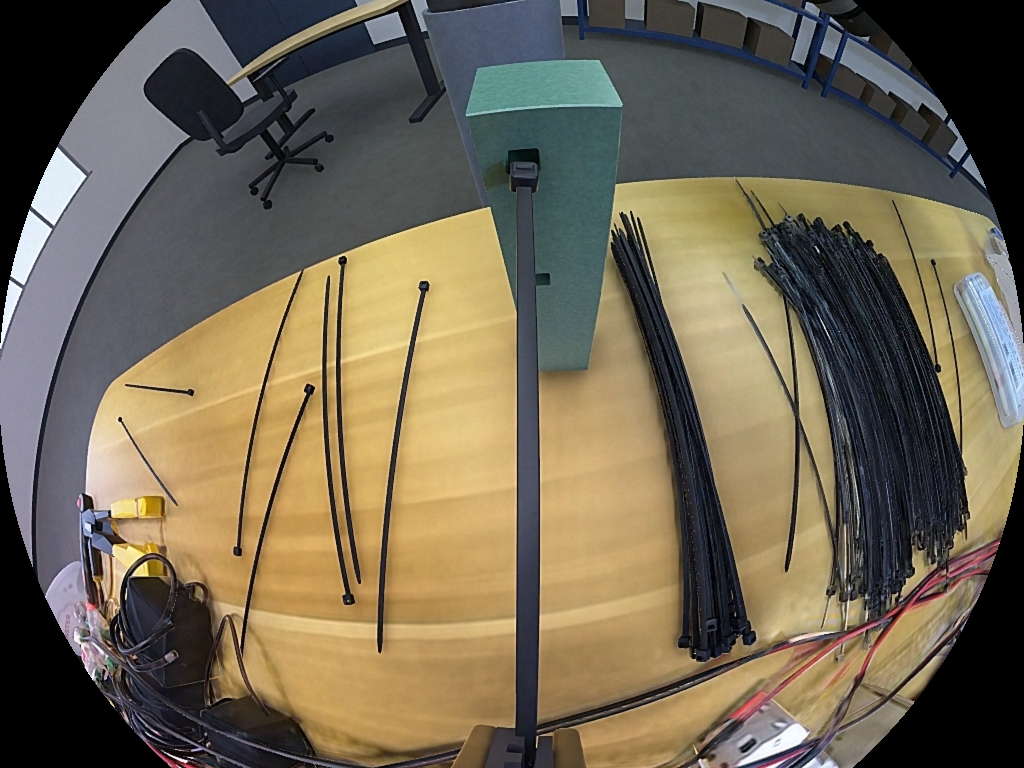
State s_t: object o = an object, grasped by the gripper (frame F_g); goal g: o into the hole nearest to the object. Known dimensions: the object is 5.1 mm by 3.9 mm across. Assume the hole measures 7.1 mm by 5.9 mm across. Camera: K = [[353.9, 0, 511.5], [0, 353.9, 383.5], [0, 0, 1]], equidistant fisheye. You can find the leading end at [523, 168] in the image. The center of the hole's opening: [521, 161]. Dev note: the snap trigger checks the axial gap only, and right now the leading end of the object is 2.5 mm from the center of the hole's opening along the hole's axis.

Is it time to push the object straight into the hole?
Not yet. Turn the object 9.6 degrees counterclockwise, as seen from its tail end. Then slide it straight in.
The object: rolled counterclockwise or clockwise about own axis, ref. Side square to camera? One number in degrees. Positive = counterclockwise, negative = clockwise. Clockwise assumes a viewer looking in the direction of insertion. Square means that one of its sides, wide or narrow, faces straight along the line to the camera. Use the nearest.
-4.7
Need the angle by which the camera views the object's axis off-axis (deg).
37.0 degrees
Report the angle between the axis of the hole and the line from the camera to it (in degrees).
35.1 degrees
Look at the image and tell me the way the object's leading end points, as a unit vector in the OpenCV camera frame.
[0.00, -0.95, 0.31]
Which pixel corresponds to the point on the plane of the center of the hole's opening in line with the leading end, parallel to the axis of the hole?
[523, 161]
